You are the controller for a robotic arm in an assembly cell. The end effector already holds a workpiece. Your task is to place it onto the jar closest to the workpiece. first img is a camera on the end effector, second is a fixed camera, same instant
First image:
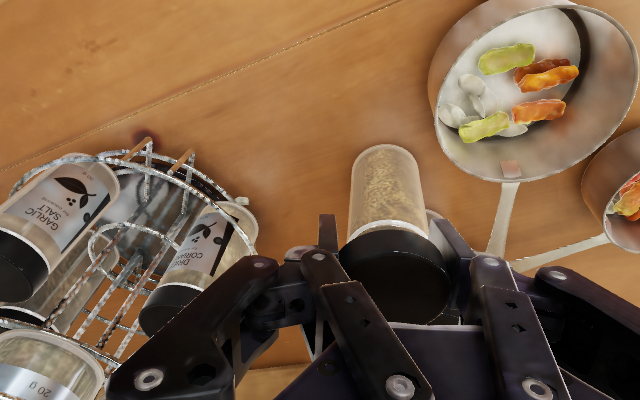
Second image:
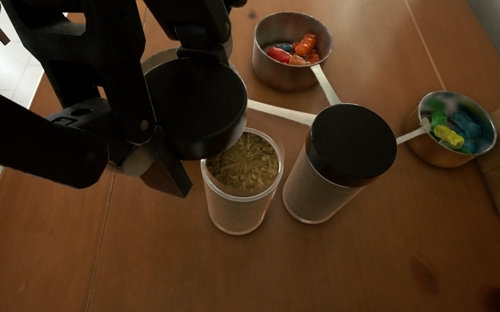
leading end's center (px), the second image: (193,115)
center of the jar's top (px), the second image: (242,160)
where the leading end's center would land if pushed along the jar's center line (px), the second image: (199,152)

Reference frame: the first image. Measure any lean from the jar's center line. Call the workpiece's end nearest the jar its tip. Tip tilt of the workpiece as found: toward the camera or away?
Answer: As found, the tip is tilted 2° away from the camera.
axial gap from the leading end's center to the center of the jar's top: 31.9 mm
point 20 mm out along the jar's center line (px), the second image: (245,141)
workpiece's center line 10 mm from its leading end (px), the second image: (190,99)

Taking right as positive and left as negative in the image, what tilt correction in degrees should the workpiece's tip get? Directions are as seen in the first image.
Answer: 4°

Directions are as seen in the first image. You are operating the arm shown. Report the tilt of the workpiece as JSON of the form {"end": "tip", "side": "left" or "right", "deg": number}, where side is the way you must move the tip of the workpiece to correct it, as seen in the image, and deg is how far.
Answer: {"end": "tip", "side": "right", "deg": 4}
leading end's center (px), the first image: (387,272)
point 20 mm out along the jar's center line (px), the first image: (390,286)
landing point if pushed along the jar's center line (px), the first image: (384,220)

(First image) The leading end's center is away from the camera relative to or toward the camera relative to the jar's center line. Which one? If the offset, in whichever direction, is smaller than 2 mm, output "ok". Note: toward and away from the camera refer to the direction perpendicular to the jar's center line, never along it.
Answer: toward
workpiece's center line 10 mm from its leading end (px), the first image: (389,291)
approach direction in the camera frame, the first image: [0.11, -0.60, 0.79]

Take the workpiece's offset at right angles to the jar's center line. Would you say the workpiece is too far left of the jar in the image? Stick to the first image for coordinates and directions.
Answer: Yes

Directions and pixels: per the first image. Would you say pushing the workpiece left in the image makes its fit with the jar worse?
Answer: Yes
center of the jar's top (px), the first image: (388,255)
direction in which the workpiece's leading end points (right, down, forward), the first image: [0.04, -0.56, 0.82]
